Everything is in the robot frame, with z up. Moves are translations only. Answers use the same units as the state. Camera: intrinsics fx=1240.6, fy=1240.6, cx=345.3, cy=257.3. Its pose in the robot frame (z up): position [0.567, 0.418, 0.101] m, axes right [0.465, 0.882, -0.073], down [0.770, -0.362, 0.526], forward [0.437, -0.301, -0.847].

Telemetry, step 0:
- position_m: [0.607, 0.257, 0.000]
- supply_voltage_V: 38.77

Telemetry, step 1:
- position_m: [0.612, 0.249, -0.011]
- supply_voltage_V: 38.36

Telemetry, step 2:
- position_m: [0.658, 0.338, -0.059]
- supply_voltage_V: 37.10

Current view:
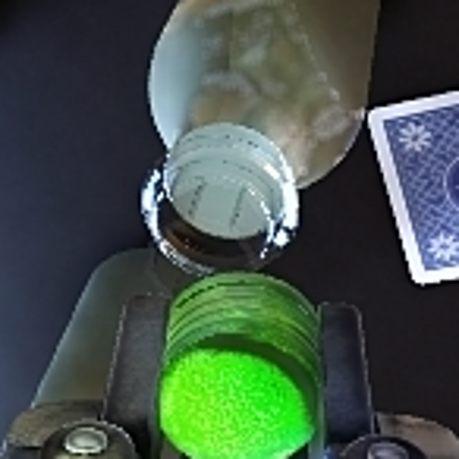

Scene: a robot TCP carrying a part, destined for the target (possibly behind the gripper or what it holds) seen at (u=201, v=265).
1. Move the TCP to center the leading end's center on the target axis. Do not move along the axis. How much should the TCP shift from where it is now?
[-0.005, -0.008, 0.000]
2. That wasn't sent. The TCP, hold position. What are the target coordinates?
[0.658, 0.338, -0.059]
